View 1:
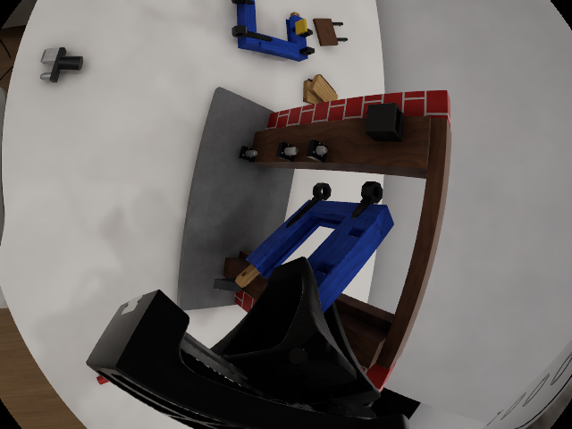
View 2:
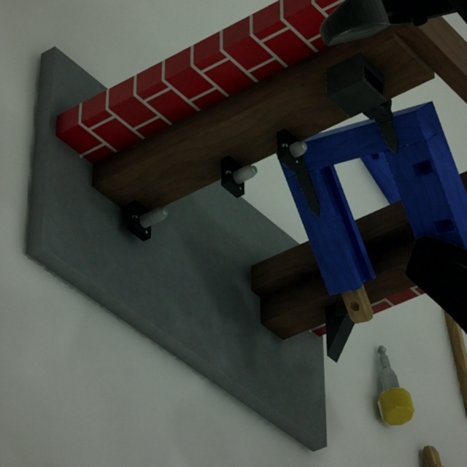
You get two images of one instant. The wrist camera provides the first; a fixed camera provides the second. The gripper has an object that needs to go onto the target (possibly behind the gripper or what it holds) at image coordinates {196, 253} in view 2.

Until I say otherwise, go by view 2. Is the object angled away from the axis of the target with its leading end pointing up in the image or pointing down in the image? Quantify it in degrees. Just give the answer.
up, 8°
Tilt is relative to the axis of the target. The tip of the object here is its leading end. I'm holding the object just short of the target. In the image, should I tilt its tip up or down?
Down
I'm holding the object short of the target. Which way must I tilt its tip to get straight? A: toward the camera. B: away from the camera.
A
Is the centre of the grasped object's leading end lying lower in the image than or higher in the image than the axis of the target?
lower
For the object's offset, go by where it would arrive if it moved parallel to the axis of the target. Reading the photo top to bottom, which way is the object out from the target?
Toward the bottom
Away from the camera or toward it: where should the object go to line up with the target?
Toward it
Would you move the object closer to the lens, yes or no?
Yes
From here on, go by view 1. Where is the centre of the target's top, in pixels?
(245, 208)
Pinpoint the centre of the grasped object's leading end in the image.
(283, 234)
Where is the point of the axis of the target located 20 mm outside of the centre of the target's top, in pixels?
(256, 211)
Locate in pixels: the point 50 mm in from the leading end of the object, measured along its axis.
(321, 246)
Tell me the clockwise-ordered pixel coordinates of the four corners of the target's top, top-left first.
(219, 85), (303, 126), (269, 299), (179, 311)
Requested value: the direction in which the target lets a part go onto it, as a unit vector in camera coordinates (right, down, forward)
[-0.68, -0.17, 0.72]
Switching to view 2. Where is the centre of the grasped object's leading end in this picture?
(311, 217)
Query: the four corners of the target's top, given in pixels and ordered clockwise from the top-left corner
(54, 44), (320, 259), (328, 447), (40, 246)
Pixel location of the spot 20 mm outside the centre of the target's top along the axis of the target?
(229, 239)
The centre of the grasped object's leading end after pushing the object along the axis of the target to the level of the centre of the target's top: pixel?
(212, 262)
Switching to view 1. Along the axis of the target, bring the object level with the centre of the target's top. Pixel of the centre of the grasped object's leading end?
(244, 221)
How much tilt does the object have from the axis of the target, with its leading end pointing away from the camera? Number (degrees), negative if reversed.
14
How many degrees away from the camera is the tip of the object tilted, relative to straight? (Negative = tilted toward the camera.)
14°
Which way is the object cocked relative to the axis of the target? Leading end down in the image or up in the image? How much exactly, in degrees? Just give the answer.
down, 1°
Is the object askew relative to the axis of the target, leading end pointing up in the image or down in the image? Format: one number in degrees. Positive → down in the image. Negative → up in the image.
1
